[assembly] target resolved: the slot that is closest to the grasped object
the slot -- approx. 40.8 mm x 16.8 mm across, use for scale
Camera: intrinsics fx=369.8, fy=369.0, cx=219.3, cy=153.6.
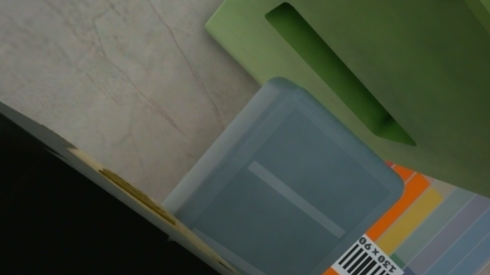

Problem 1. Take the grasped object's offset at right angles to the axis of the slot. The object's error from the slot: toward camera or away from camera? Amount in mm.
Away from camera, 2.9 mm.
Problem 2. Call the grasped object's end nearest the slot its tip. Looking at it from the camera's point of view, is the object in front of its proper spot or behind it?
behind
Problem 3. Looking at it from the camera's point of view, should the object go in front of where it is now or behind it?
front
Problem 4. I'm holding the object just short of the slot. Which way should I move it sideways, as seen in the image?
Left.
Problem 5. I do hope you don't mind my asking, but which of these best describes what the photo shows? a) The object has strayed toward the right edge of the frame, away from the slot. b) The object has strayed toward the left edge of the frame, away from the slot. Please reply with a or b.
a
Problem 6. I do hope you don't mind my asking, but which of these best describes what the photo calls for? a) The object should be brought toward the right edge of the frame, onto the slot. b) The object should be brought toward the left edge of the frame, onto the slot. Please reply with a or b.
b
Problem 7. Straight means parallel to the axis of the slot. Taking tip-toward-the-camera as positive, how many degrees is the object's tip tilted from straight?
9 degrees
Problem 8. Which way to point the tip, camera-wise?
Away from the camera.
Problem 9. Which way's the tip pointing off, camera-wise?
Toward the camera.
